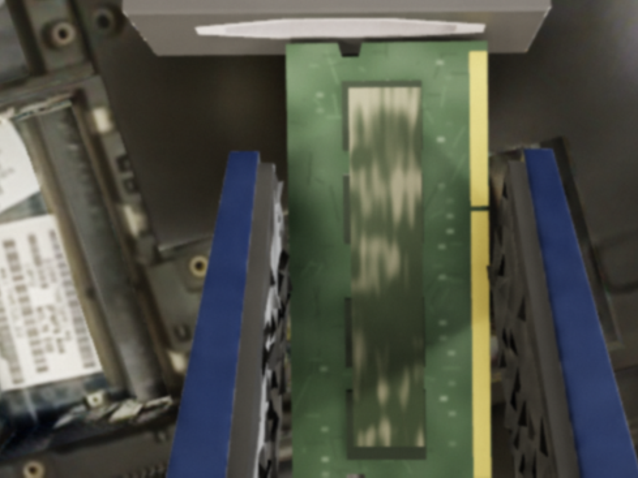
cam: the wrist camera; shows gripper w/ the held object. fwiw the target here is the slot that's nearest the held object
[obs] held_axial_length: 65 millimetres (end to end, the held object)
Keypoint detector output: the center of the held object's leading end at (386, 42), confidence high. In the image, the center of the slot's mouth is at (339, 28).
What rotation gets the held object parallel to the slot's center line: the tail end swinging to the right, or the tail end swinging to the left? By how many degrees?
1° left

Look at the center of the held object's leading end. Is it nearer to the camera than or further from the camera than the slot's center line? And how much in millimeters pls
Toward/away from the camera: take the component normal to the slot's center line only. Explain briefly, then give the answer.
Leading end at (386, 42), slot at (339, 28)
Gap along the axis ≈ 1.1 mm
Pushed straight in, it lands at (386, 35)
Its miss has a component of 7.3 px further from the camera
Scale that way ≈ 2.28 px/mm
Offset = 7.3 / 2.28 = 3.2 mm
Final answer: 3.2 mm further

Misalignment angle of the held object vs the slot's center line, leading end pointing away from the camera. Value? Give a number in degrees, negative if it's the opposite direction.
-16

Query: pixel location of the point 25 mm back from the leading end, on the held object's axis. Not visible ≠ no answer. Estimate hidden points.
(388, 214)

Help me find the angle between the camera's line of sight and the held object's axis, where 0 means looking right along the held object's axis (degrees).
88

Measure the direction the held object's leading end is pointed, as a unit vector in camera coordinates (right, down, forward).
[-0.01, -1.00, -0.03]

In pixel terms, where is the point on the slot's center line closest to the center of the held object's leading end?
(339, 35)
